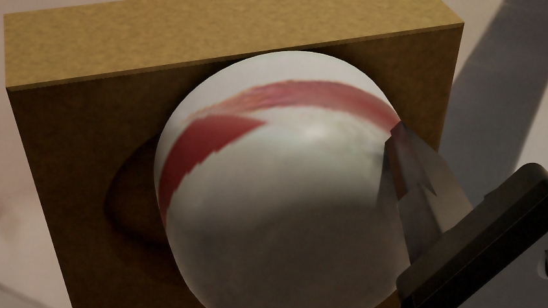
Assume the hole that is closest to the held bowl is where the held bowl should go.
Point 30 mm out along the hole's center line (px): (245, 269)
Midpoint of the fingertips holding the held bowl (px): (314, 247)
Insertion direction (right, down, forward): [-0.33, -0.63, 0.70]
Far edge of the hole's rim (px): (254, 273)
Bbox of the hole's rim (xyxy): [102, 109, 330, 285]
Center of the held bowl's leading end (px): (278, 160)
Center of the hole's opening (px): (222, 206)
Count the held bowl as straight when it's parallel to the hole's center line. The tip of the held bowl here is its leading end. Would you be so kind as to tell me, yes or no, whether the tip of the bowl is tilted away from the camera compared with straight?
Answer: Yes
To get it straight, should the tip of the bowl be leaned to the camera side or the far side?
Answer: Lean it 3° to the camera side.
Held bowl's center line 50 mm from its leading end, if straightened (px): (334, 274)
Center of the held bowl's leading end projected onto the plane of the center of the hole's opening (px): (270, 144)
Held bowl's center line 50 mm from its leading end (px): (324, 272)
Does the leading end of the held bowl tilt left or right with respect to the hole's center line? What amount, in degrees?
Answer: Right, 2°
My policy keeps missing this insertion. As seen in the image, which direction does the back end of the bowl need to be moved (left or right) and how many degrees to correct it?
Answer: Right, 2 degrees
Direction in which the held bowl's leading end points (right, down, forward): [-0.28, -0.61, 0.74]
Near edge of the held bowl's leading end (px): (240, 59)
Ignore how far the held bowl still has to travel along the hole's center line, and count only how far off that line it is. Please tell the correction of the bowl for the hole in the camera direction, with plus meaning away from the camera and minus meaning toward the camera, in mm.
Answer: +17.2 mm
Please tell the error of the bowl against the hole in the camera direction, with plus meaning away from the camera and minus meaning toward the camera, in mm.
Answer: -17.2 mm
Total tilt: 4°
